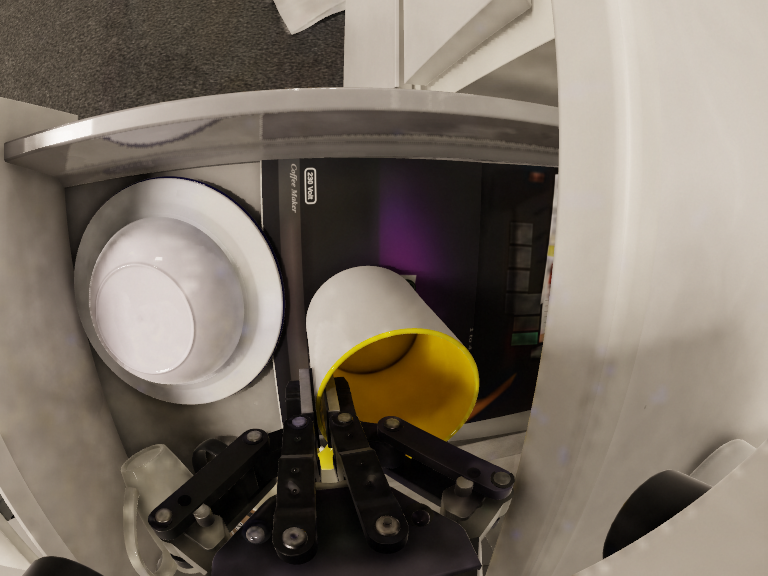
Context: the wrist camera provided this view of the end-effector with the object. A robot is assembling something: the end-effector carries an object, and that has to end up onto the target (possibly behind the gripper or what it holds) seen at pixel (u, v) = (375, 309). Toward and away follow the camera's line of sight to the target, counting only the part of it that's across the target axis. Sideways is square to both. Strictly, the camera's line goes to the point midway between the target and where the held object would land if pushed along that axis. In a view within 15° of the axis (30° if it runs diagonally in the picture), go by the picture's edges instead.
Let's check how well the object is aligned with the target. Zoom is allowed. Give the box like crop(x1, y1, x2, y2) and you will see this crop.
crop(110, 110, 570, 570)
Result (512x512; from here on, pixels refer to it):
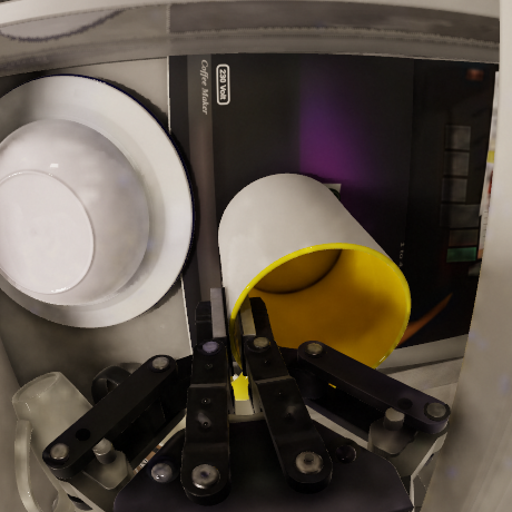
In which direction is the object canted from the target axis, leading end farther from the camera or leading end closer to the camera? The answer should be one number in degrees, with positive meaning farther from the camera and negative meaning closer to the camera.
-6
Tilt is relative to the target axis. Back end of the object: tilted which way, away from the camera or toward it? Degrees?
Away from the camera, 6°
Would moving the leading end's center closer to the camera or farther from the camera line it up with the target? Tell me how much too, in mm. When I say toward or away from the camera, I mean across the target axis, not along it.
1.4 mm closer
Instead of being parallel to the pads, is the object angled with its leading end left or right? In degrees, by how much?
1 degree left
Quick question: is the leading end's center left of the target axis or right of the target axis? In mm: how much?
10.6 mm left
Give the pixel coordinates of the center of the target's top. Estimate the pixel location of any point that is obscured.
(295, 222)
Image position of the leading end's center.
(282, 234)
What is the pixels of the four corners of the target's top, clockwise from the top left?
(166, 55), (414, 57), (394, 344), (192, 364)
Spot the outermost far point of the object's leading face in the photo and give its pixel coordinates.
(305, 282)
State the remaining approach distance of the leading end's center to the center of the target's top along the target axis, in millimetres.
6.1 mm
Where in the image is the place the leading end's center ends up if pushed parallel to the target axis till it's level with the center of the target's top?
(281, 231)
